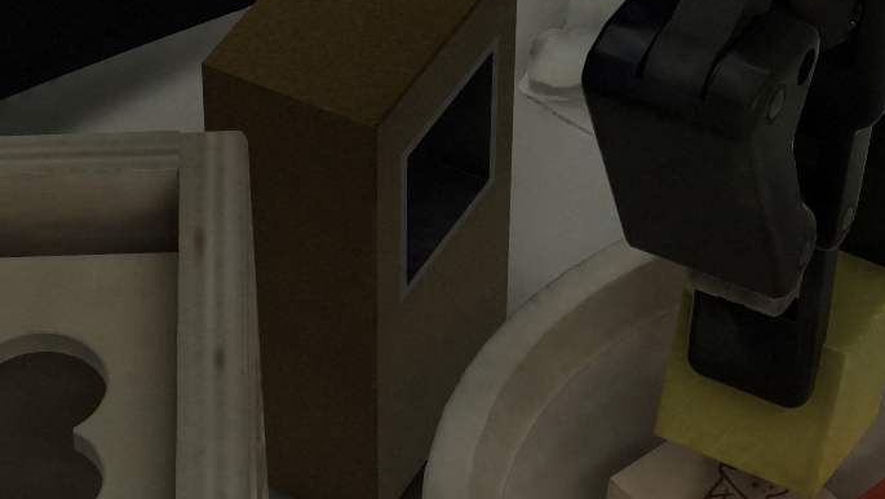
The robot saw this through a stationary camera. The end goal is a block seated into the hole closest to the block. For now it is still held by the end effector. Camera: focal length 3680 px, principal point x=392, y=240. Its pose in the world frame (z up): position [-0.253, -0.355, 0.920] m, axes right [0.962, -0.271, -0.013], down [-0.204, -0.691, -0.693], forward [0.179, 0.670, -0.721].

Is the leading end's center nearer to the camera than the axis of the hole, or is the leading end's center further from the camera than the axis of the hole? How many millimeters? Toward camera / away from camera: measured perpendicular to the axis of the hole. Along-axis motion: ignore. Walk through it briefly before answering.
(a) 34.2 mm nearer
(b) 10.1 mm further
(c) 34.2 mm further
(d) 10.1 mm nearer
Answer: Leading end at x=702, y=324, hole at x=449, y=168
Gap along the axis ≈ 56.6 mm
Pushed straight in, it lands at x=412, y=212
Its miss has a component of 19.1 px nearer to the camera
Scale that way ≈ 1.9 px/mm
Offset = 19.1 / 1.9 = 10.1 mm
Final answer: d

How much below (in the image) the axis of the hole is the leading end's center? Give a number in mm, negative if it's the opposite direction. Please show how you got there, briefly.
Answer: Leading end at x=702, y=324, hole at x=449, y=168
Gap along the axis ≈ 56.6 mm
Pushed straight in, it lands at x=412, y=212
Its miss has a component of 54.2 px toward the bottom of the picture
Scale that way ≈ 5.63 px/mm
Offset = 54.2 / 5.63 = 9.6 mm
Final answer: 9.6

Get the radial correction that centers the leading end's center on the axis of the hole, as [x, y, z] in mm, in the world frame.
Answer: [9.7, 9.9, -1.3]

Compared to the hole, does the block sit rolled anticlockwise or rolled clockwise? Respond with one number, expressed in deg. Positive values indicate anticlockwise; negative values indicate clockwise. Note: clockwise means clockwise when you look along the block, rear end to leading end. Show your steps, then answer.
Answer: Across its leading end, its midline runs from x=687, y=395 to x=717, y=250
Matched to the hole, that would run from x=696, y=383 to x=708, y=262
So it's rolled about 15° clockwise
Final answer: -15

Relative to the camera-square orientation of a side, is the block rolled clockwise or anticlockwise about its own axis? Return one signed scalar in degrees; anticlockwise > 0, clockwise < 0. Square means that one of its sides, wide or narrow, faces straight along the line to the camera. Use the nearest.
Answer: 33

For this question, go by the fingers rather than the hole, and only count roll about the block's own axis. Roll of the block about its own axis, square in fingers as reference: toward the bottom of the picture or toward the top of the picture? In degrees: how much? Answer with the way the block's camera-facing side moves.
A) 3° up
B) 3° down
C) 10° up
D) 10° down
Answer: C

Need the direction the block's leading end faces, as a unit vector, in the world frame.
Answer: [-0.71, 0.70, 0.01]
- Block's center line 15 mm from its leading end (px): x=782, y=355
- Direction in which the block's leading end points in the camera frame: [-0.88, -0.35, 0.34]
